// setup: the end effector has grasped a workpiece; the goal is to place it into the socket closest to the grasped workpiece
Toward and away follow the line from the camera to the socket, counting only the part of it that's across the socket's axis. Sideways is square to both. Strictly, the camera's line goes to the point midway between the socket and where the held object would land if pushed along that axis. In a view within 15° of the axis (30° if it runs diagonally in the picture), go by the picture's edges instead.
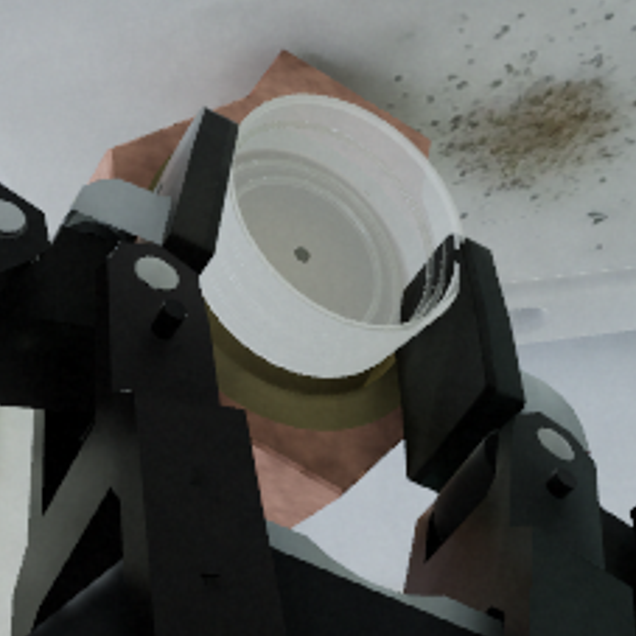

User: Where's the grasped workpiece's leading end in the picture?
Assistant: (300, 257)

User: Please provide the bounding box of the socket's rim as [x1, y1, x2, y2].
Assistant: [170, 149, 411, 395]

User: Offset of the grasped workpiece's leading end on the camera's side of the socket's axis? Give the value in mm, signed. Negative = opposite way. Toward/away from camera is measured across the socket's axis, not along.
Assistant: 2.3

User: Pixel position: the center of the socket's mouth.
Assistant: (296, 260)

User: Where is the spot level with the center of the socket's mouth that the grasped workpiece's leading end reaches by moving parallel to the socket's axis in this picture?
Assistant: (289, 268)
